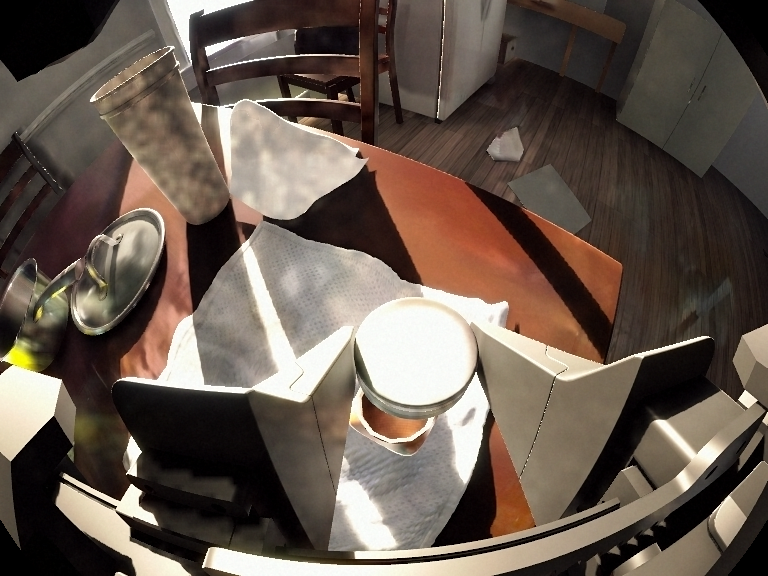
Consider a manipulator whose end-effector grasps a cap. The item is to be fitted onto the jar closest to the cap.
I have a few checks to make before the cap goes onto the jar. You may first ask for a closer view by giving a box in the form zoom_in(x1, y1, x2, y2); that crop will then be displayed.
zoom_in(260, 210, 500, 450)
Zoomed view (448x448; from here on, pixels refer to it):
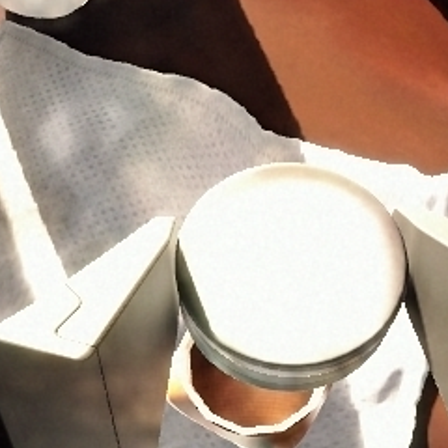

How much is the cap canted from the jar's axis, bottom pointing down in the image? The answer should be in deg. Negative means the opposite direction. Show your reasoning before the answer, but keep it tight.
Bottom at [288, 286]
10 mm back along its center line: [292, 263]
If it were straight, that would be at [291, 273]
The difference has a component of 10.6 px up in the image
At about 5.42 px/mm, that's 10.6 / 5.42 = 2.0 mm
Its tail end leans asin(2.0 / 10) = 12° that way, so its bottom points down in the image
=> 12

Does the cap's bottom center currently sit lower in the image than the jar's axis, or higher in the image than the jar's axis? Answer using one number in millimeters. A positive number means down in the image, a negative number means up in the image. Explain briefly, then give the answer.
Bottom at [288, 286], jar at [255, 358]
Gap along the axis ≈ 26.9 mm
Pushed straight on, it lands at [282, 313]
Its miss has a component of 45.3 px up in the image
Scale that way ≈ 4.15 px/mm
Offset = 45.3 / 4.15 = 10.9 mm
=> -10.9
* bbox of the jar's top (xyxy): [179, 285, 332, 434]
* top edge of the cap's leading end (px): [283, 196]
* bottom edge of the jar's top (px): [256, 435]
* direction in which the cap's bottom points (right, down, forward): [0.01, 0.63, 0.78]
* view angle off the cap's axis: 25 deg
